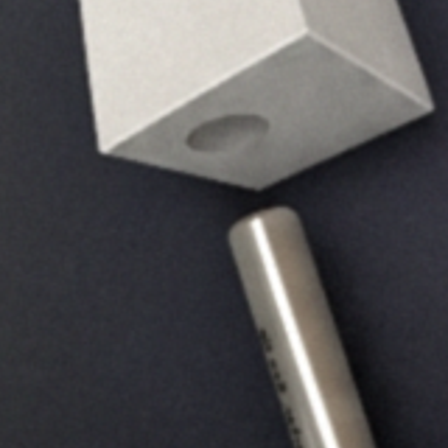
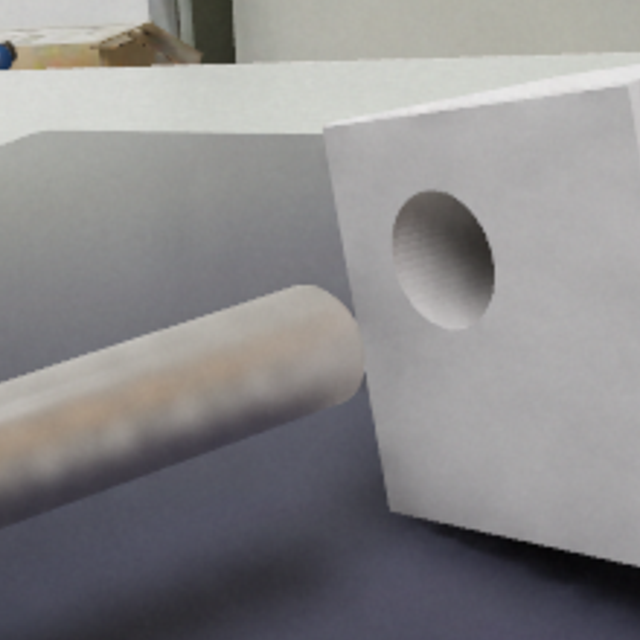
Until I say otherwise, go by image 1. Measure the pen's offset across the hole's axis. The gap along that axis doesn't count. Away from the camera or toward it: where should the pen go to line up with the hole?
Toward it
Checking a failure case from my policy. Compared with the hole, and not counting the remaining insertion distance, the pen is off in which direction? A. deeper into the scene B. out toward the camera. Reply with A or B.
A
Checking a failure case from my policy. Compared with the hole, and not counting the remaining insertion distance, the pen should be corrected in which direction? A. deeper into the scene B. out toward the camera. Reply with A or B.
B
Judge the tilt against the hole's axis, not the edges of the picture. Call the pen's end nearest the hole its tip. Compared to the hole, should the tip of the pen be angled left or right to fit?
Right.
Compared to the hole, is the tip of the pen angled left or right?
Left.
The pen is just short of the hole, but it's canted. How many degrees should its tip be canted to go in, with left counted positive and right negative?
-5°
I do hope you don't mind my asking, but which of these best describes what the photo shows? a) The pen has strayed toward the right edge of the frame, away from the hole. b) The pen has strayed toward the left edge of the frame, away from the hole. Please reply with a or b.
a
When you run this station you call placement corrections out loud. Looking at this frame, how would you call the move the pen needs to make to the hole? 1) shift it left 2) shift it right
1
